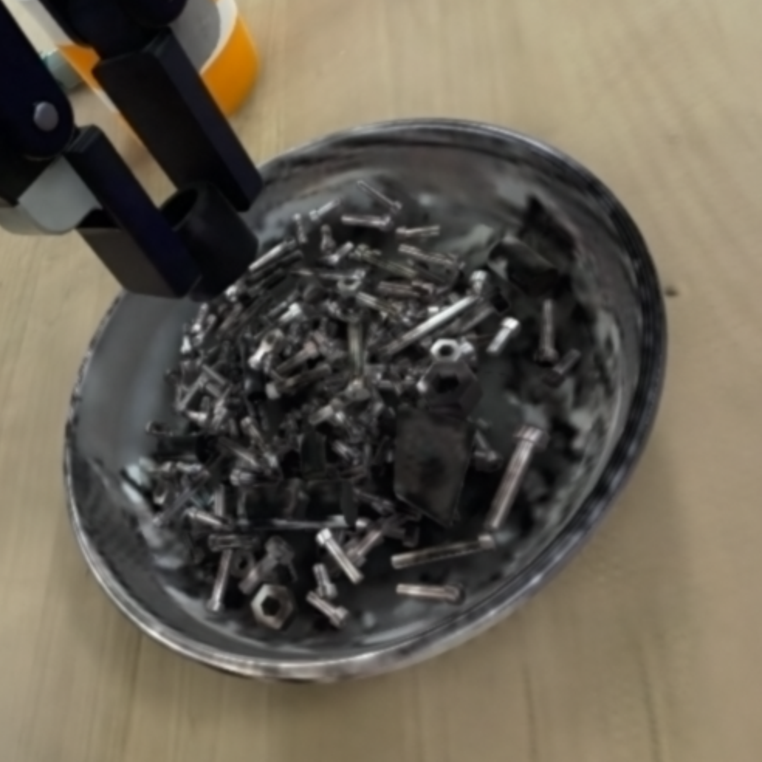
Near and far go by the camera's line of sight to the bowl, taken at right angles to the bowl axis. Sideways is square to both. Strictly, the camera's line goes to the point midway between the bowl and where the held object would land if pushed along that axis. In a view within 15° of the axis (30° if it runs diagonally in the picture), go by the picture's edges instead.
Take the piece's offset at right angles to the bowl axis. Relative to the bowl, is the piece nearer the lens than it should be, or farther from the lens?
Farther
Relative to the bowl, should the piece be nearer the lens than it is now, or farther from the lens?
Nearer
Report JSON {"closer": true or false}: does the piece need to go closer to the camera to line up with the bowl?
{"closer": true}
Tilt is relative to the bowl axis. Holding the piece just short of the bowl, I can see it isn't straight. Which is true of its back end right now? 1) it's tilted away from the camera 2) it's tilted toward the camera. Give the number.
1
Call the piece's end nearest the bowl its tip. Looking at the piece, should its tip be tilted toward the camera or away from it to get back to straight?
away
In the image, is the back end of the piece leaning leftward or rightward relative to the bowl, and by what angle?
Leftward, 2.2°
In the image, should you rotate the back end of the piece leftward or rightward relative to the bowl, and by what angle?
Rightward, 2.2°
